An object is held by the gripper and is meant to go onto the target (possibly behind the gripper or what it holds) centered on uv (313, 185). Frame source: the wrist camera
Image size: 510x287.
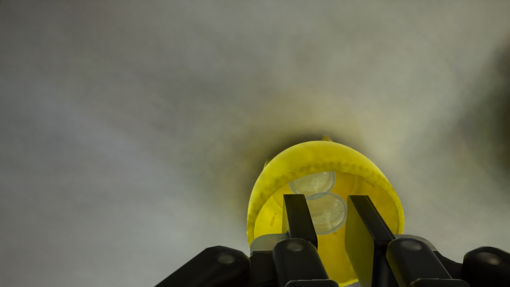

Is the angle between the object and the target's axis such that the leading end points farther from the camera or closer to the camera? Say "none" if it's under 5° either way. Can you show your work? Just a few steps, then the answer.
Leading end at (321, 208)
10 mm back along its center line: (325, 229)
If it were straight, that would be at (326, 225)
The difference has a component of 3.3 px farther from the camera
At about 2.2 px/mm, that's 3.3 / 2.2 = 1.5 mm
Its rear end leans asin(1.5 / 10) = 9° that way, so its leading end points closer to the camera
Final answer: Closer
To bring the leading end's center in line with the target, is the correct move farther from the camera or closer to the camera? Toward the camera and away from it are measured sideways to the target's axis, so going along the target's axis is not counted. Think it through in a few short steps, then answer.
Leading end at (321, 208), target at (313, 185)
Gap along the axis ≈ 18.7 mm
Pushed straight on, it lands at (313, 180)
Its miss has a component of 5.0 px closer to the camera
Scale that way ≈ 2.02 px/mm
Offset = 5.0 / 2.02 = 2.5 mm
Final answer: Farther
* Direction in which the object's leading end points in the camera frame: [-0.02, -0.62, 0.79]
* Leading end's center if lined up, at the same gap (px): (321, 213)
